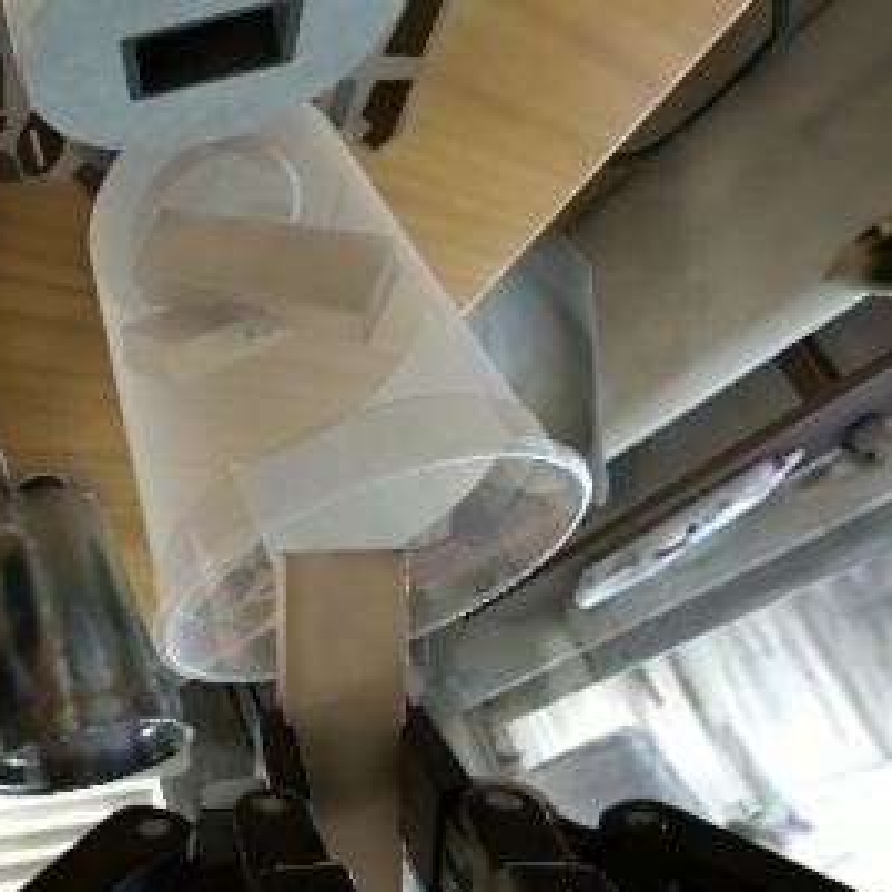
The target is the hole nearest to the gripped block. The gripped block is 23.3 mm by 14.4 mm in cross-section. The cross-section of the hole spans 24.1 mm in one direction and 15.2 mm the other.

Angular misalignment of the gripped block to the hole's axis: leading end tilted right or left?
right
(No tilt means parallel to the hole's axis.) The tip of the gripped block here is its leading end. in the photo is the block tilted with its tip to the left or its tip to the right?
right
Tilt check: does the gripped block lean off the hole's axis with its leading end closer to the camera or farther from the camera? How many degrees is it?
0°
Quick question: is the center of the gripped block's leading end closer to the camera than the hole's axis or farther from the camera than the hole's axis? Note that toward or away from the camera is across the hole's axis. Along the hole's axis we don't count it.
farther
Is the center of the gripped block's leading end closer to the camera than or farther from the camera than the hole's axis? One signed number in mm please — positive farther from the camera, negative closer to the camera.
+15.6
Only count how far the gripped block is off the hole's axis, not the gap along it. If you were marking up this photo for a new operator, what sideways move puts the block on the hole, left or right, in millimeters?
Left, 6.4 mm
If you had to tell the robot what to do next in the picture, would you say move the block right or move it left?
I'd say move it left.
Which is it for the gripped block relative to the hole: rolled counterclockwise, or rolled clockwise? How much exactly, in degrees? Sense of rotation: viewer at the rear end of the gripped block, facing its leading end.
2° clockwise
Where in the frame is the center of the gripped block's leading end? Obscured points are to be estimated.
x=338, y=550
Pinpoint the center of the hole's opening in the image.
x=211, y=51
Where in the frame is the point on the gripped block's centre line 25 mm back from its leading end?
x=338, y=676
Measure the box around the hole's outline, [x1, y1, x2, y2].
[134, 2, 290, 95]
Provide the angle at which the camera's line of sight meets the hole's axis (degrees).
63
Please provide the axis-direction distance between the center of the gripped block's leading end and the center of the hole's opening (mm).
83.6
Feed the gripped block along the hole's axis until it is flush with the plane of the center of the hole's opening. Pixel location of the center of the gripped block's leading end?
x=257, y=88
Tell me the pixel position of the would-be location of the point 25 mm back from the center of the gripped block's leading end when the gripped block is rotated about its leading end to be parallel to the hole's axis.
x=360, y=674
